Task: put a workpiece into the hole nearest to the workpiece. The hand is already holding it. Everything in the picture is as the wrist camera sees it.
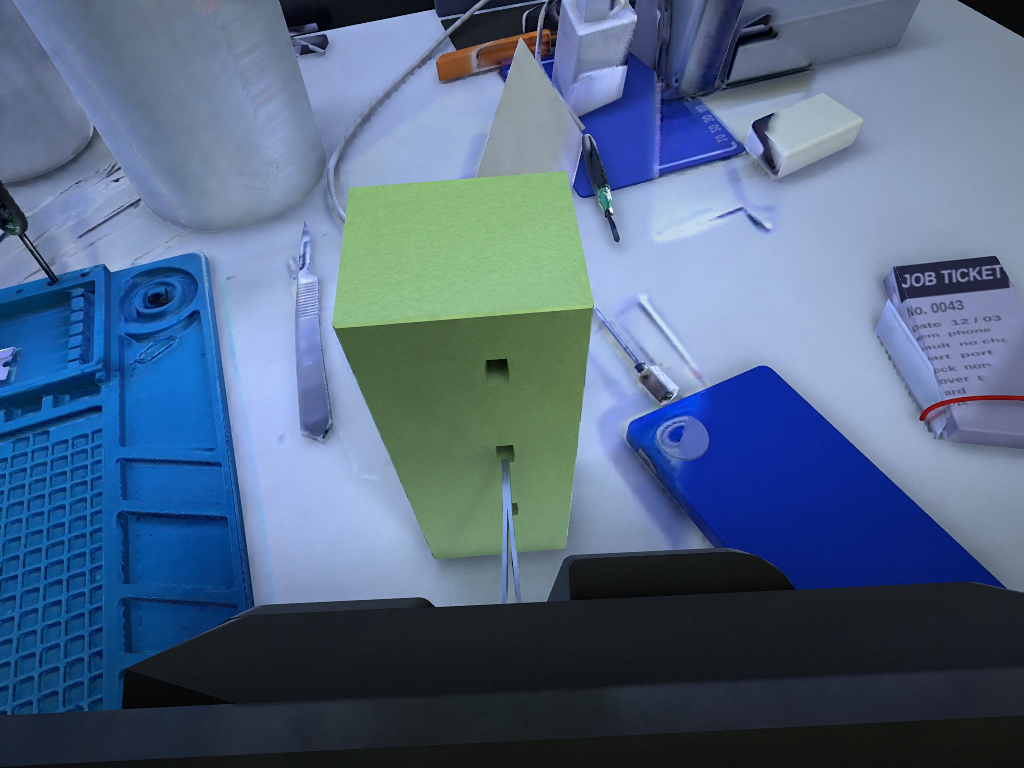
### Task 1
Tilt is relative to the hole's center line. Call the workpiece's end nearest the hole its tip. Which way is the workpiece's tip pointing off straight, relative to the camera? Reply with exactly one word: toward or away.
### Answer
away
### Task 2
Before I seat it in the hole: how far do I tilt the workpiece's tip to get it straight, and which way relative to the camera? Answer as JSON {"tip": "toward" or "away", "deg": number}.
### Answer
{"tip": "toward", "deg": 8}
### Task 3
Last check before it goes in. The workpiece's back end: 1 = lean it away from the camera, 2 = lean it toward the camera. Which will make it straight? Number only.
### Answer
1
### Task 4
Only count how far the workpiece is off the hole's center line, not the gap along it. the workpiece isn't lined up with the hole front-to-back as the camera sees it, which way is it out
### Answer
forward, toward the camera
